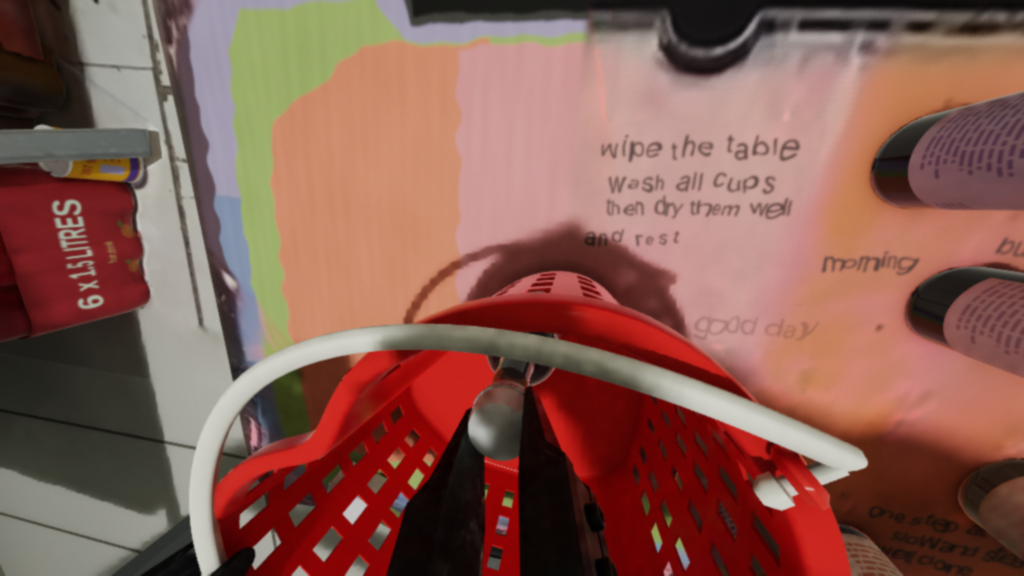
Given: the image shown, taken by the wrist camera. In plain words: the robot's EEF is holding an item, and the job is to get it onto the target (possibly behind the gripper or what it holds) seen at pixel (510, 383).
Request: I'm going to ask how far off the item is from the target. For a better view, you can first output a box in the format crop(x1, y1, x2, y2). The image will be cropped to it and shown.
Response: crop(460, 330, 570, 440)
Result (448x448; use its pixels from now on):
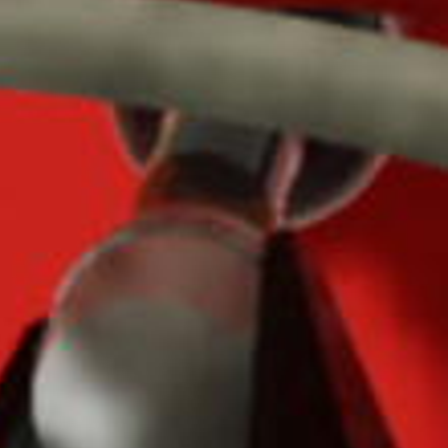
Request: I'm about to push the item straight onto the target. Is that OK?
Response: No. Swing the item's back end 5 deg farther from the camera, pivoting on its leading end. Shift the item 1.8 mm left and 2.2 mm closer to the camera. Then guide it straight on.
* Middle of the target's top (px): (203, 218)
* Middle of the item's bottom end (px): (192, 312)
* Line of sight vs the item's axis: 33 deg
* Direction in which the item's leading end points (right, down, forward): [0.17, -0.17, 0.97]
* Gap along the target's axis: 10.9 mm
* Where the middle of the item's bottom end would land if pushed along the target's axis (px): (215, 243)
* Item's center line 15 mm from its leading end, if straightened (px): (153, 431)
